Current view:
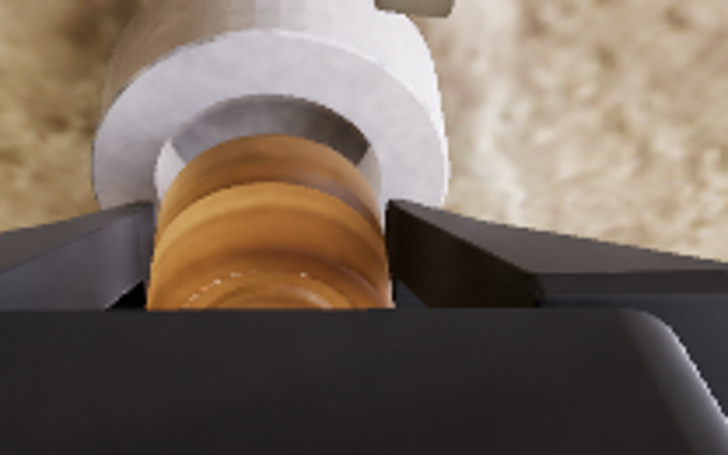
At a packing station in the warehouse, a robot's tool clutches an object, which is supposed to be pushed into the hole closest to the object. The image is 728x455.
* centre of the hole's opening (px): [268, 185]
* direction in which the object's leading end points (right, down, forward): [0.00, -0.66, 0.76]
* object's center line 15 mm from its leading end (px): [269, 288]
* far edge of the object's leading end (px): [267, 301]
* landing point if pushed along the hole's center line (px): [270, 195]
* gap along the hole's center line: 5.9 mm
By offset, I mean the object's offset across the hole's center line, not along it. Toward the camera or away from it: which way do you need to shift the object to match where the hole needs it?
Toward
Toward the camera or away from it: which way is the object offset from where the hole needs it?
Away
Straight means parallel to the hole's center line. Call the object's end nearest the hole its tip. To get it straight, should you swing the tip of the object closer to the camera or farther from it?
closer
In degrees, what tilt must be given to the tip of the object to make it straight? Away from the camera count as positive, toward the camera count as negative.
-5°
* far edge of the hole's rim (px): [266, 264]
